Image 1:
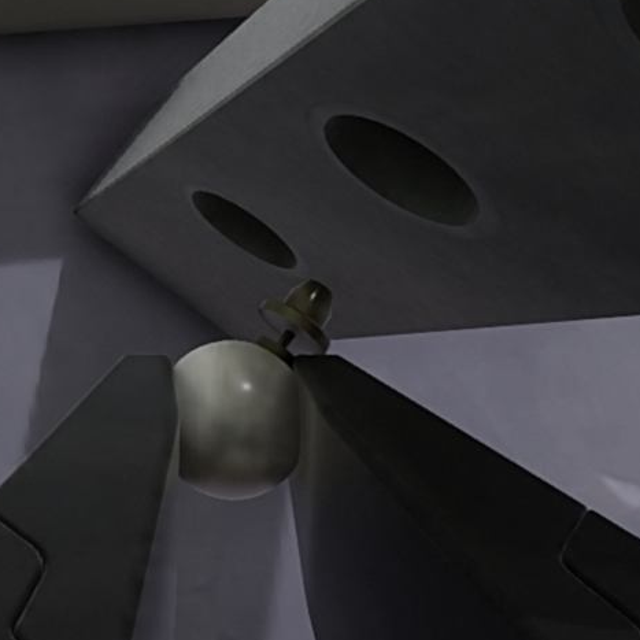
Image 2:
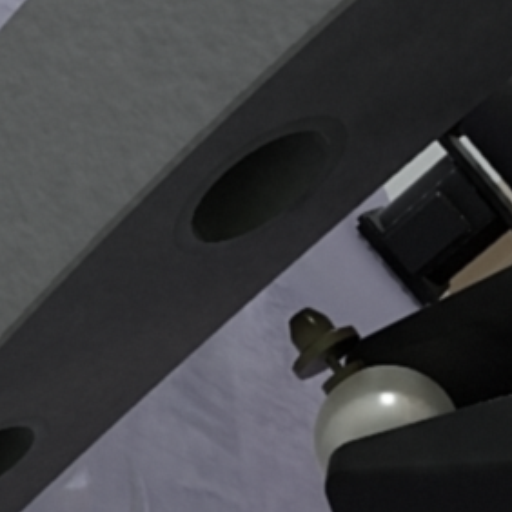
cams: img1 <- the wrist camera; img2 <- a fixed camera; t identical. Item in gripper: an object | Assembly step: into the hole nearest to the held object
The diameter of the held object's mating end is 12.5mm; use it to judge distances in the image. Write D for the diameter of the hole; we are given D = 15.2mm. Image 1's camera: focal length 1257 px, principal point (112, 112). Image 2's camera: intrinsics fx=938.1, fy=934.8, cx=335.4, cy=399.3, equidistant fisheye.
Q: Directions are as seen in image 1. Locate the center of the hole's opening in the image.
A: (399, 171)
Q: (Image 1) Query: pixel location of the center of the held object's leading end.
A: (322, 286)
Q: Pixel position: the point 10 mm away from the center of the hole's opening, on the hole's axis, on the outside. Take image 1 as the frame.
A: (337, 264)
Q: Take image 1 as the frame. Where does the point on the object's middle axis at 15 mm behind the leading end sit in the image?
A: (225, 428)
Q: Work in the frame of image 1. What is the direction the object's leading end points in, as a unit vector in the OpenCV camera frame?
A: [0.59, -0.76, 0.28]
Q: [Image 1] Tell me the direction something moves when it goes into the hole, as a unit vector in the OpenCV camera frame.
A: [0.58, -0.76, 0.28]
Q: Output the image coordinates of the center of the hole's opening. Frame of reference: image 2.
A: (262, 188)
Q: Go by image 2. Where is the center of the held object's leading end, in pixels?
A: (298, 313)
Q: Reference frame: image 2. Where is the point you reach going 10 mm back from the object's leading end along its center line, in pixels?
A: (361, 402)
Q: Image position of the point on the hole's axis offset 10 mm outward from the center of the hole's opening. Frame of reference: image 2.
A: (324, 271)
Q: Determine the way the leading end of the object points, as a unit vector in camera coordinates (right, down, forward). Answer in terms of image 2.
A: [-0.56, -0.80, 0.19]
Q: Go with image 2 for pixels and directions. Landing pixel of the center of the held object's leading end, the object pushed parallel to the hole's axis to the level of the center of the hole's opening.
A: (232, 222)
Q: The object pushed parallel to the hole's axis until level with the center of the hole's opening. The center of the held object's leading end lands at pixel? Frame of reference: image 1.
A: (388, 187)
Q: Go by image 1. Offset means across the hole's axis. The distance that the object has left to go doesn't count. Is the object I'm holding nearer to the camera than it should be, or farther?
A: It's farther than it should be.
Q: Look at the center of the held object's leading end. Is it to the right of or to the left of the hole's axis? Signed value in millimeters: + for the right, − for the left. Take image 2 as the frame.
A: -4.1
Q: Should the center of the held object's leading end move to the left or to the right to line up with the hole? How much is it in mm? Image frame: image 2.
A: right, 4.1 mm
